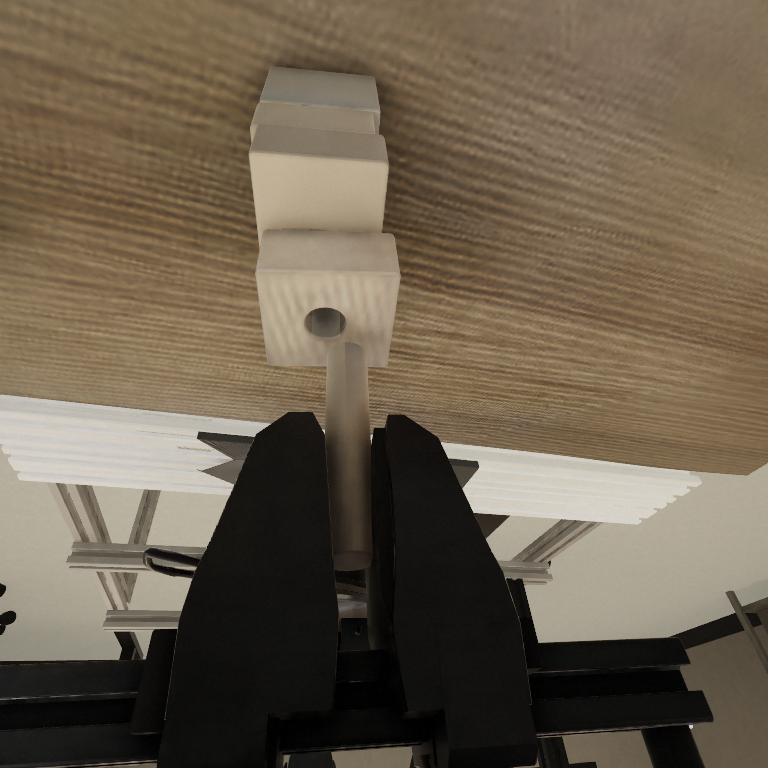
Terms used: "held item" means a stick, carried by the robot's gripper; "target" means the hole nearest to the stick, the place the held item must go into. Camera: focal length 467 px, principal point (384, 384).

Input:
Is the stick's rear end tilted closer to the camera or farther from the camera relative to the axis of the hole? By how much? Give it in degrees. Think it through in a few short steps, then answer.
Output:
If it were straight, the stick would be seen about 45° from end-on
It's seen about 46° from end-on
Its rear end leans 46 - 45 = 1° farther from the camera, so its leading end points closer to the camera
Answer: farther, 1 deg

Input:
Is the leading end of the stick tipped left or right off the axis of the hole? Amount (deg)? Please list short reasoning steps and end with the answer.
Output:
Leading end at (347, 355)
30 mm back along its center line: (348, 468)
If it were straight, that would be at (349, 467)
The difference has a component of 0.9 px left
At about 5.25 px/mm, that's 0.9 / 5.25 = 0.2 mm
Its rear end leans asin(0.2 / 30) = 0° that way
Answer: 0 deg

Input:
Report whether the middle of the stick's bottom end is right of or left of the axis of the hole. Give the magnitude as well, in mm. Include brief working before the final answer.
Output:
Leading end at (347, 355), hole at (325, 325)
Gap along the axis ≈ 5.1 mm
Pushed straight in, it lands at (346, 340)
Its miss has a component of 21.1 px right
Scale that way ≈ 4.26 px/mm
Offset = 21.1 / 4.26 = 5.0 mm
Answer: right, 5.0 mm

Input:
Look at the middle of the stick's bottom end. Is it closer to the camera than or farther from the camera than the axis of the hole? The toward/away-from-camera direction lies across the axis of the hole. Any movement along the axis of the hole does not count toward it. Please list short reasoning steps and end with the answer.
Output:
Leading end at (347, 355), hole at (325, 325)
Gap along the axis ≈ 5.1 mm
Pushed straight in, it lands at (346, 340)
Its miss has a component of 14.9 px farther from the camera
Scale that way ≈ 3.14 px/mm
Offset = 14.9 / 3.14 = 4.7 mm
Answer: farther

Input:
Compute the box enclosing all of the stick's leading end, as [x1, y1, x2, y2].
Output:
[327, 341, 366, 368]

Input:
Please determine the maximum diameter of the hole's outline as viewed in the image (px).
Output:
42 px

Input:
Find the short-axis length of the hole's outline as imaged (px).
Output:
31 px

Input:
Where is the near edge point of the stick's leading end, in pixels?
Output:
(347, 341)
